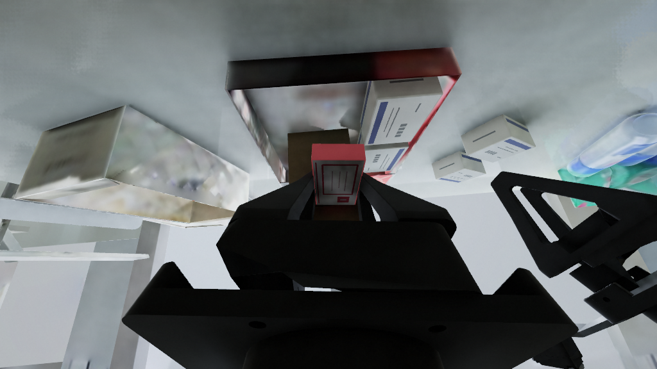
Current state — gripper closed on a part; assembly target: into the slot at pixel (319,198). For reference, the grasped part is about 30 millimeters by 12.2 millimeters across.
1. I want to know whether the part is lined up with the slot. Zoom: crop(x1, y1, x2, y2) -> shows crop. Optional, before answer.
crop(280, 140, 400, 260)
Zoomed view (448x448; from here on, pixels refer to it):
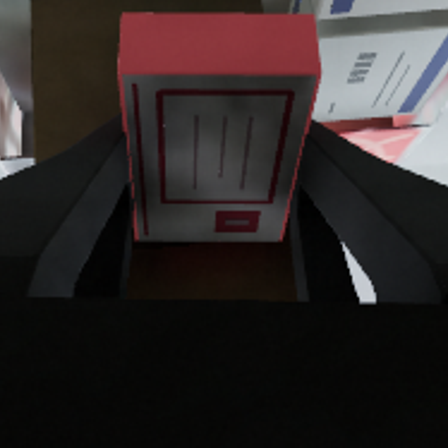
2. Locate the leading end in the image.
(208, 215)
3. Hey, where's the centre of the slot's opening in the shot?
(149, 219)
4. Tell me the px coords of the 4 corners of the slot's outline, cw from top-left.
(77, 196), (218, 184), (224, 242), (79, 255)
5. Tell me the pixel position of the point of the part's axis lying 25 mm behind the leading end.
(212, 147)
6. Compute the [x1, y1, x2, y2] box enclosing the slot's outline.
[77, 184, 224, 255]
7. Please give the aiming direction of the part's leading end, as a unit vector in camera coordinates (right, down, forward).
[0.00, 0.55, 0.84]
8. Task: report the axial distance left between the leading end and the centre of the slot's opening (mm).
4
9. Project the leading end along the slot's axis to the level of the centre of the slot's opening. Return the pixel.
(207, 221)
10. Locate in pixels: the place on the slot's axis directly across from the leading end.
(148, 213)
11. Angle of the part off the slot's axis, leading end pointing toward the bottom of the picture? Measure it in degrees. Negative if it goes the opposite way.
+14
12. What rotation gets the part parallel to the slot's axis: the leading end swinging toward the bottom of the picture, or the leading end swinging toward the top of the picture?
up
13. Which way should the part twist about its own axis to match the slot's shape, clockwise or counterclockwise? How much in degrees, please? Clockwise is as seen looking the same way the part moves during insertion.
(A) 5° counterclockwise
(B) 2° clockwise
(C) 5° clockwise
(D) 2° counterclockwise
A
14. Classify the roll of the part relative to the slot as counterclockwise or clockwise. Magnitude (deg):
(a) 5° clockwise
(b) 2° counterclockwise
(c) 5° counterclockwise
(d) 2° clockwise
a
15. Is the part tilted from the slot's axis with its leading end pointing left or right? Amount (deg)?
1° left
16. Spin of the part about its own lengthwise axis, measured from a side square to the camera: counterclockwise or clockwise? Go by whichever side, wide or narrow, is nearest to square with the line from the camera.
counterclockwise
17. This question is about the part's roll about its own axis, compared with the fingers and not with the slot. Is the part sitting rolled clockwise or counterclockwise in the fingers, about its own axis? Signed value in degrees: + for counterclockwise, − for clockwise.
+1
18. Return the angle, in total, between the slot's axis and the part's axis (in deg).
14
